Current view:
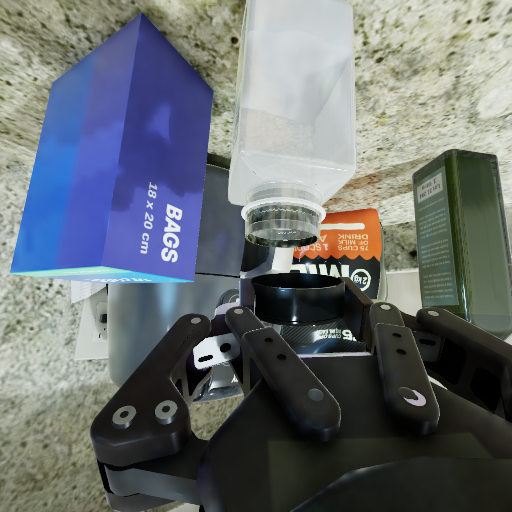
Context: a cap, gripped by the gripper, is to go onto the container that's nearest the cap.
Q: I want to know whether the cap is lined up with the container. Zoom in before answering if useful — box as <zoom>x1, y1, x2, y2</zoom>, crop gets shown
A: <zoom>210, 180, 400, 370</zoom>
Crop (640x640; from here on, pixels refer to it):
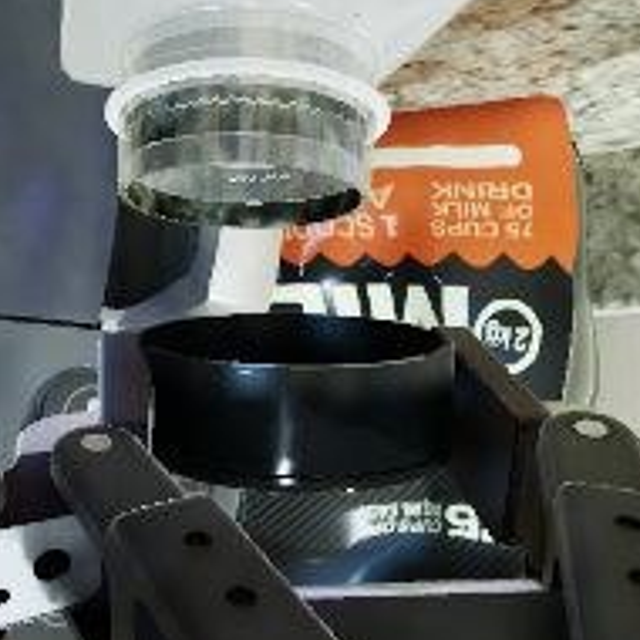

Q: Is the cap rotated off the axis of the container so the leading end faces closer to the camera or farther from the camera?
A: Closer

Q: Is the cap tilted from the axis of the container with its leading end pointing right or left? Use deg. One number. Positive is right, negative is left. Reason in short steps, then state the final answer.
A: Leading end at (290, 335)
10 mm back along its center line: (290, 391)
If it were straight, that would be at (289, 393)
The difference has a component of 1.5 px right
At about 5.8 px/mm, that's 1.5 / 5.8 = 0.3 mm
Its back end leans asin(0.3 / 10) = 2° that way, so its leading end points left
Final answer: -2

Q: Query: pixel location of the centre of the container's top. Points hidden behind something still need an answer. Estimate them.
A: (242, 199)

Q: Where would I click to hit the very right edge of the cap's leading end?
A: (452, 337)

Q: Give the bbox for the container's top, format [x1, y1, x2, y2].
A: [118, 160, 370, 229]

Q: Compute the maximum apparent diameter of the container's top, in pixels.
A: 251

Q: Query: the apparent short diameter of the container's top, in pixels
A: 68

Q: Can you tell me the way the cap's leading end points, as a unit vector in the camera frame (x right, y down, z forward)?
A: [-0.01, -1.00, -0.09]

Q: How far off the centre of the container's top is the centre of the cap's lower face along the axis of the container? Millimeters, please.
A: 28.0 mm

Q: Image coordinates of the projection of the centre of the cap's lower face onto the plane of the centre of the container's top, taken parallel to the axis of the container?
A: (294, 181)
